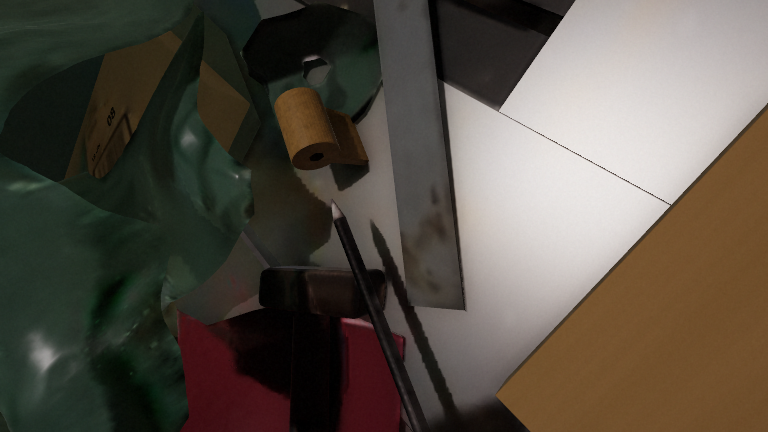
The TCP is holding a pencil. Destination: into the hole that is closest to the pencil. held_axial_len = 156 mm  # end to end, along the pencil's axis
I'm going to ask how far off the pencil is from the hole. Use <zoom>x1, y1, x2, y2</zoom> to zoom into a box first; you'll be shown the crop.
<zoom>270, 140, 390, 260</zoom>
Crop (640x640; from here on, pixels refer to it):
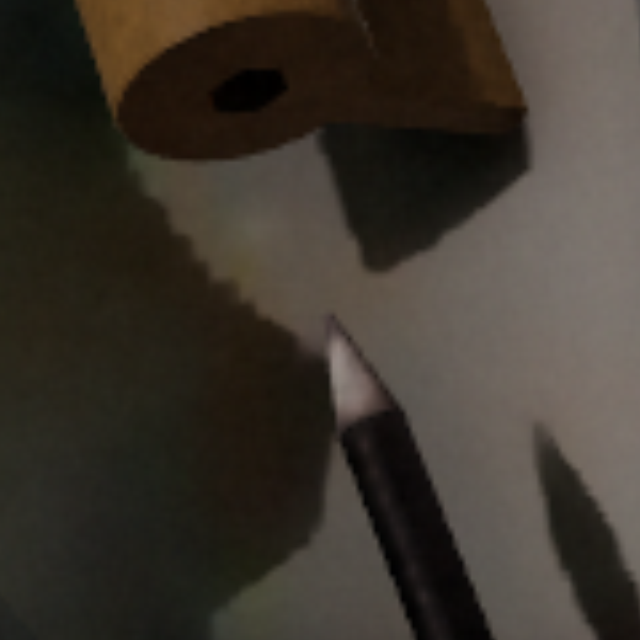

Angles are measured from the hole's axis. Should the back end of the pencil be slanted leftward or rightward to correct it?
It should be slanted leftward.

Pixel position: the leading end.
(327, 314)

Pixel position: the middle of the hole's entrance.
(248, 91)

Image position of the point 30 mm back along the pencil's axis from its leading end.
(437, 596)

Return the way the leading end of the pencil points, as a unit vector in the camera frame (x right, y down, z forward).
[-0.38, -0.87, 0.31]

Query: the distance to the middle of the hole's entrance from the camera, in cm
18.6 cm

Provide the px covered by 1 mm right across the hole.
10.0

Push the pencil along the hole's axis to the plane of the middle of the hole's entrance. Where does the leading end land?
(247, 83)
